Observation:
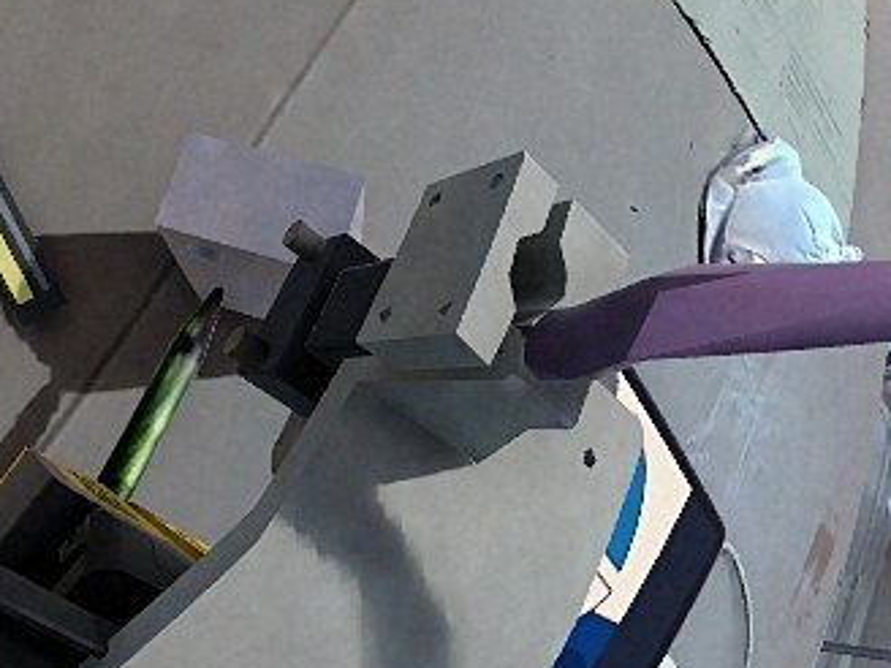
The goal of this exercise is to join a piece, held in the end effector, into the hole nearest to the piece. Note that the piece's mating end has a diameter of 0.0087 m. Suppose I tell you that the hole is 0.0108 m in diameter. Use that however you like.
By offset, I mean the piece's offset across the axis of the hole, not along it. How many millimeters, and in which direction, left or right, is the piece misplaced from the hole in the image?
7 mm, right
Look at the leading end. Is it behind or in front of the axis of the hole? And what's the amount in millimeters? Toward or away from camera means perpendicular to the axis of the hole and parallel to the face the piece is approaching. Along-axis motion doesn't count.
Unclear from this view: somewhere between 3 mm in front and 9 mm behind. I'd look again from closer, or from another side.
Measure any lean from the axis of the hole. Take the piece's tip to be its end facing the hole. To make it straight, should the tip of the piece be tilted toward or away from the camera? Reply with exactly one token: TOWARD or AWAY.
TOWARD
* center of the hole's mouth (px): (205, 252)
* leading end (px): (221, 286)
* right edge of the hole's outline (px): (224, 259)
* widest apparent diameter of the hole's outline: 40 px
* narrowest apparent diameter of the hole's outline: 10 px
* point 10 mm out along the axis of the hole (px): (192, 286)
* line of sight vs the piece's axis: 68°
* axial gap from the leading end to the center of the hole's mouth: 6 mm
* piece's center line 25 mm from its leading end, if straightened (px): (189, 373)
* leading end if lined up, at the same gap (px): (197, 274)
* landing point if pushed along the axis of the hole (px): (229, 264)
